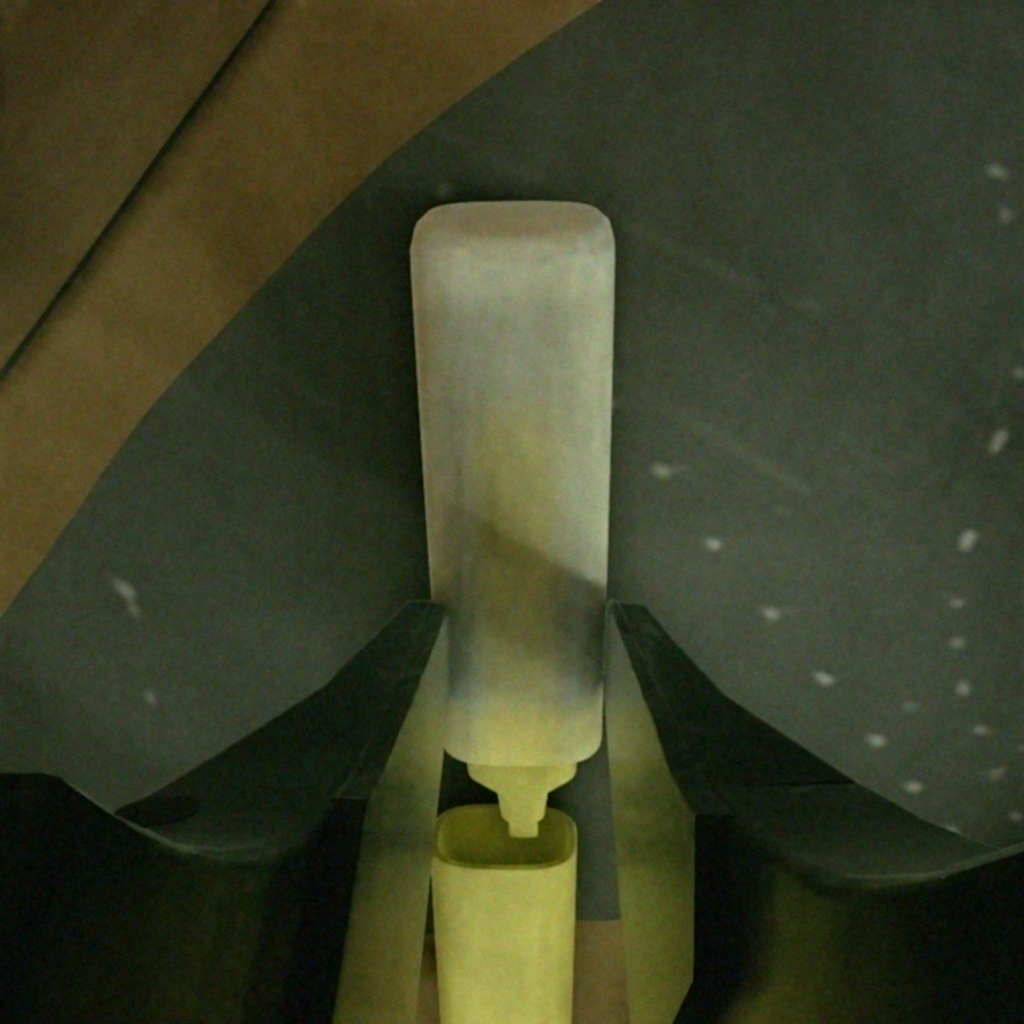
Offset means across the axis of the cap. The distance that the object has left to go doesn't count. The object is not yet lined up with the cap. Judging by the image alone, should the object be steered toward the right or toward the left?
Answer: Toward the left

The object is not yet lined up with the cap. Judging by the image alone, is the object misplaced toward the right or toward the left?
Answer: Toward the right

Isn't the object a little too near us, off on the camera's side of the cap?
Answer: Yes

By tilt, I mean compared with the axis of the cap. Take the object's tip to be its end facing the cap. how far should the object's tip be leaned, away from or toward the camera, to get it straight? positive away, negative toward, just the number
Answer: -8°

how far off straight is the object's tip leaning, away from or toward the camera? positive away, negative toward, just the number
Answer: +8°

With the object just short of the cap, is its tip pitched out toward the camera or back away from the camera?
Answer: Back away from the camera
